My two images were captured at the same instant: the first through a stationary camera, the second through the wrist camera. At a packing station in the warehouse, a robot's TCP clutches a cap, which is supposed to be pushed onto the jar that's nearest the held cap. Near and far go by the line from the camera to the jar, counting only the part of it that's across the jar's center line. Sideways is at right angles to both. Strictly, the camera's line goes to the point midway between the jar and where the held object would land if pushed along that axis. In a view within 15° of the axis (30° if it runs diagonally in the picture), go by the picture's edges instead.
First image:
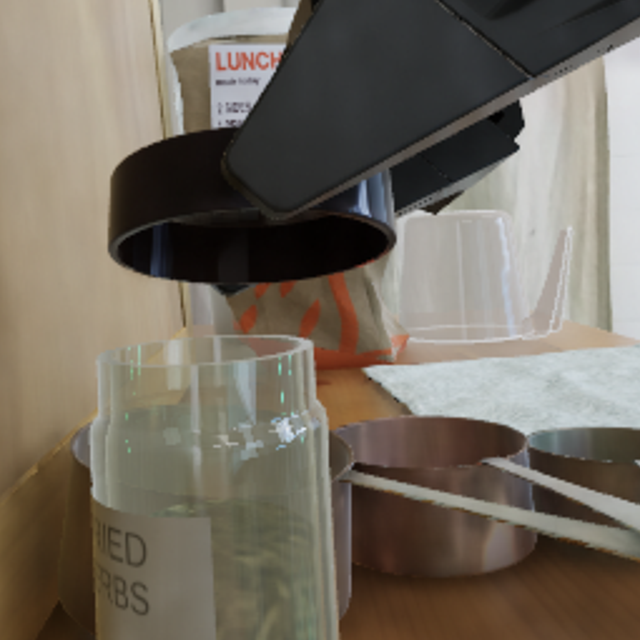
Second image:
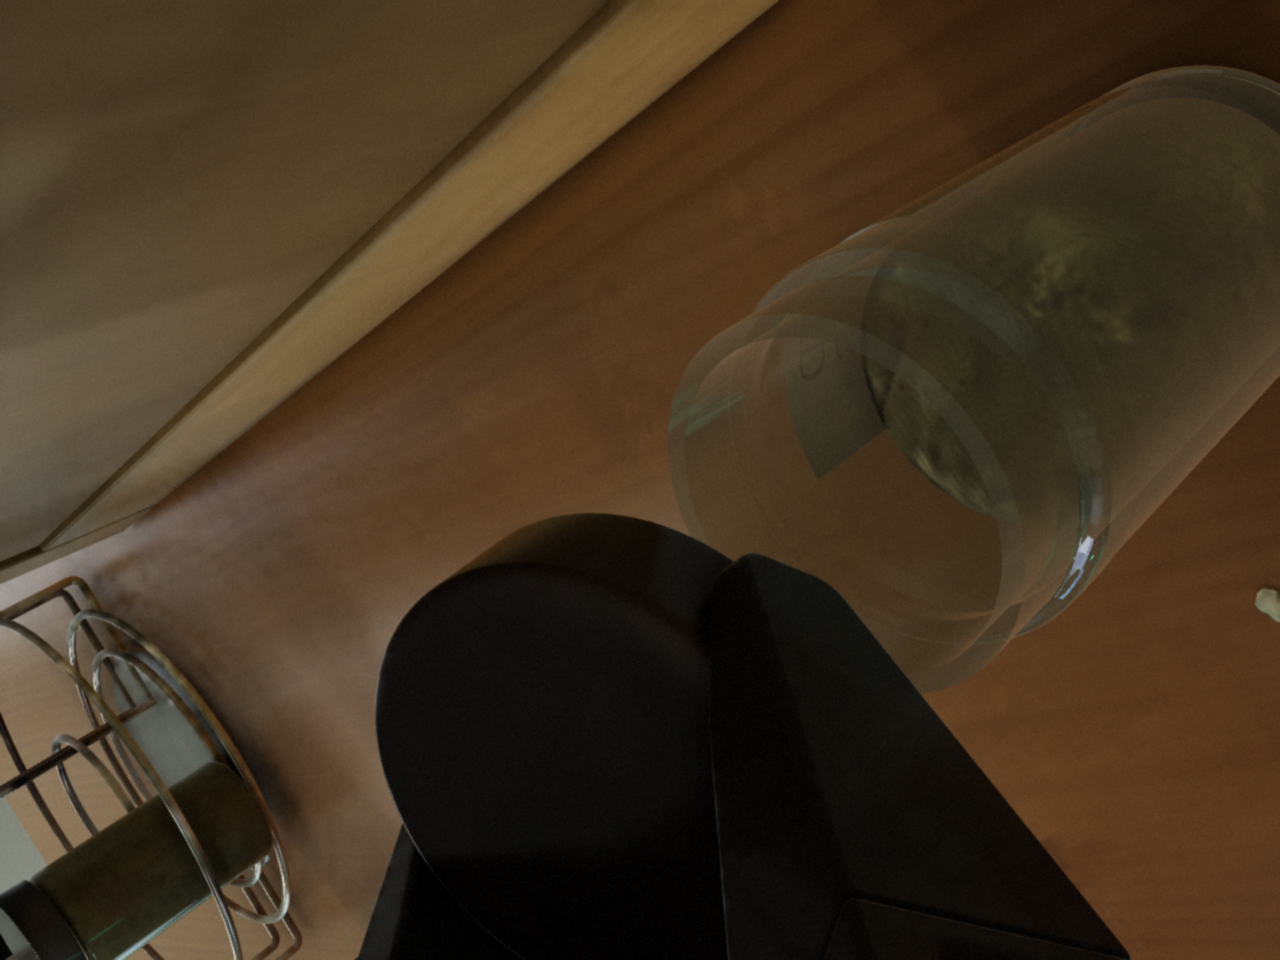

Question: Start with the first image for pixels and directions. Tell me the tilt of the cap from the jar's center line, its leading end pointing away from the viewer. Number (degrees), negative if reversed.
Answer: -16

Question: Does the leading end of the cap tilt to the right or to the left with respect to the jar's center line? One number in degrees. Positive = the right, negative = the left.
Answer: -1

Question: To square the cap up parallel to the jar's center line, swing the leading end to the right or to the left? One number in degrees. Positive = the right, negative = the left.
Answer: +1

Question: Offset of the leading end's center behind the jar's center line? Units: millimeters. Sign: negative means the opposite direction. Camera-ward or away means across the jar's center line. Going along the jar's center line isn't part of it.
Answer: -19.6
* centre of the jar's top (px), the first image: (205, 348)
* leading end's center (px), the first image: (252, 252)
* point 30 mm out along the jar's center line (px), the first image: (197, 180)
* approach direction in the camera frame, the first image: [0.06, 1.00, -0.07]
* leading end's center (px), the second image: (638, 729)
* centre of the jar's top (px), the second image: (829, 512)
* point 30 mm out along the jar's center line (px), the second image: (605, 689)
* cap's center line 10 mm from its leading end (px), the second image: (585, 787)
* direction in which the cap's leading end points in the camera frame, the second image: [0.46, -0.35, 0.82]
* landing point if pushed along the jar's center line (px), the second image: (746, 639)
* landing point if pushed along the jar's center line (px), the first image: (258, 362)
